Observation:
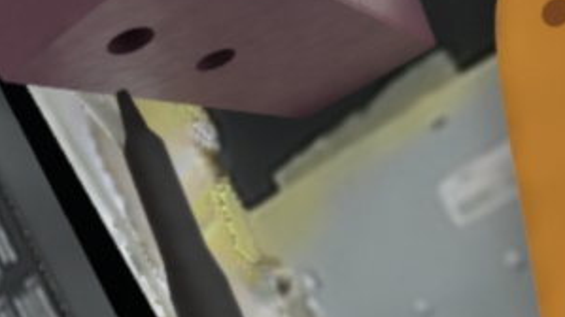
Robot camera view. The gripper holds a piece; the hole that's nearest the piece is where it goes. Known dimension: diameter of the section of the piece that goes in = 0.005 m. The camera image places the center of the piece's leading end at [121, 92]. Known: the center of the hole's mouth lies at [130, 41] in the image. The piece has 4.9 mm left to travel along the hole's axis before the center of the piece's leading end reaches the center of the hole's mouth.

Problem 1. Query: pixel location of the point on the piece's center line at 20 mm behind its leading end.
[185, 254]

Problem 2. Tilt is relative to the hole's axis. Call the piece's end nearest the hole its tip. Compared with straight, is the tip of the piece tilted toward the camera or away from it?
The tip is tilted 8° away from the camera.

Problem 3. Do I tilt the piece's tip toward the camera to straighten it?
Yes.

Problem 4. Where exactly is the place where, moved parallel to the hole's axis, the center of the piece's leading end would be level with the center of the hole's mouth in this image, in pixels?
[105, 51]

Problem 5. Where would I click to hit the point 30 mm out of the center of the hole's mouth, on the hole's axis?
[227, 292]

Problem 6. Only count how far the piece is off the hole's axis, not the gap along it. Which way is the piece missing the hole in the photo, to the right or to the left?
It's missing it to the left.

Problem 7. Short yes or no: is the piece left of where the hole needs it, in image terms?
Yes

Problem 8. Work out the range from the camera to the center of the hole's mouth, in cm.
9.0 cm

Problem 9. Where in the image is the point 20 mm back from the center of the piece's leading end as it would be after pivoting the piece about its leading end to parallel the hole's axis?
[185, 260]
